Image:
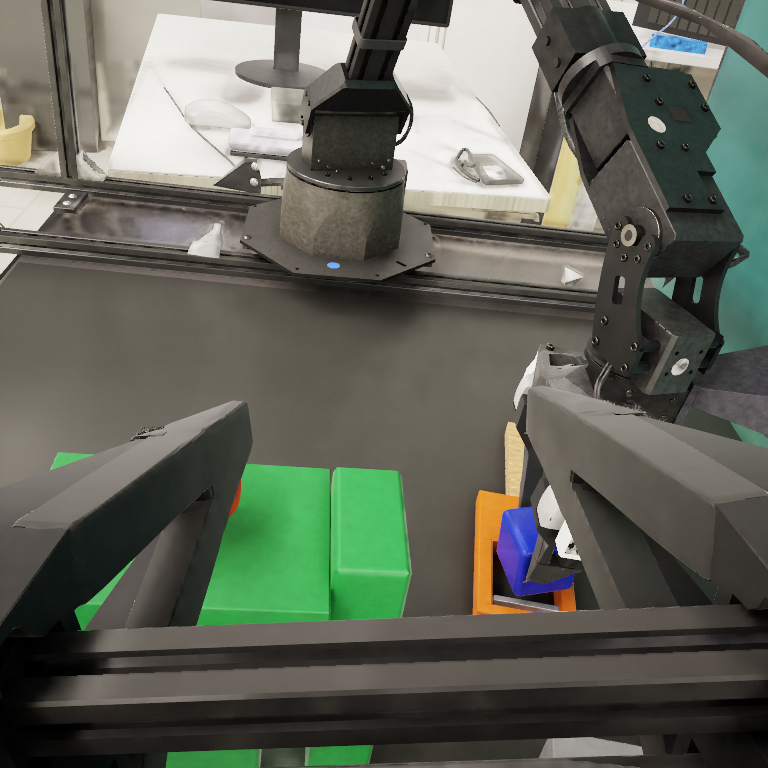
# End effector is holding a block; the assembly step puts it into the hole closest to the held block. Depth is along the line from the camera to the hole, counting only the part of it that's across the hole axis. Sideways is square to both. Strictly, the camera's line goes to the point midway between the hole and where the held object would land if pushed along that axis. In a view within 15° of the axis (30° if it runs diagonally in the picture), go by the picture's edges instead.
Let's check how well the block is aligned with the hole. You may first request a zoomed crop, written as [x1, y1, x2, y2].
[490, 520, 630, 660]
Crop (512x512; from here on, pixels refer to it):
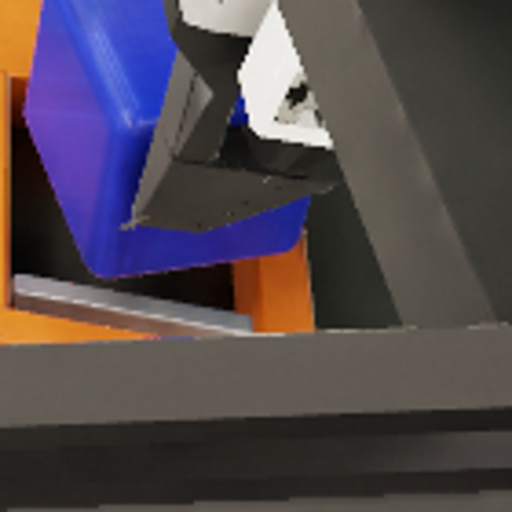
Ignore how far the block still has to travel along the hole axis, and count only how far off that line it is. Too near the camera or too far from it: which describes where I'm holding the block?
Too far from it.
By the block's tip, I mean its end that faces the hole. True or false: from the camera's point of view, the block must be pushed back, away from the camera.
False
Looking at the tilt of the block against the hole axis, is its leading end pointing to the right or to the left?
Right
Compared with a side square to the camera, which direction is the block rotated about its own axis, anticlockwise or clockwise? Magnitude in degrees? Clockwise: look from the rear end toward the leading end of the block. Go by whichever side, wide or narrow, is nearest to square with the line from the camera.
Anticlockwise, 29°
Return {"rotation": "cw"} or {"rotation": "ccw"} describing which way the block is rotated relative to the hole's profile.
{"rotation": "ccw"}
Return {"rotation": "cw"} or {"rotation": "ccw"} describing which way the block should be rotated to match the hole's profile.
{"rotation": "cw"}
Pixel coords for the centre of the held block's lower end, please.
(156, 186)
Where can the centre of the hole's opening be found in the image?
(130, 207)
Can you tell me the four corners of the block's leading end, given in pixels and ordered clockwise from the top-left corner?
(21, 117), (215, 92), (297, 258), (92, 287)
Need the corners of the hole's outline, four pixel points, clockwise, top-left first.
(7, 72), (244, 114), (266, 354), (6, 307)
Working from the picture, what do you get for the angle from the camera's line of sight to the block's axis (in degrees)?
43°
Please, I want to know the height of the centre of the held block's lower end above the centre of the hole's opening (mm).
3.4 mm
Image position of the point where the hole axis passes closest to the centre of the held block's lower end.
(135, 194)
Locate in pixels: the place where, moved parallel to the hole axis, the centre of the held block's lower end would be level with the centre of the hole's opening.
(151, 198)
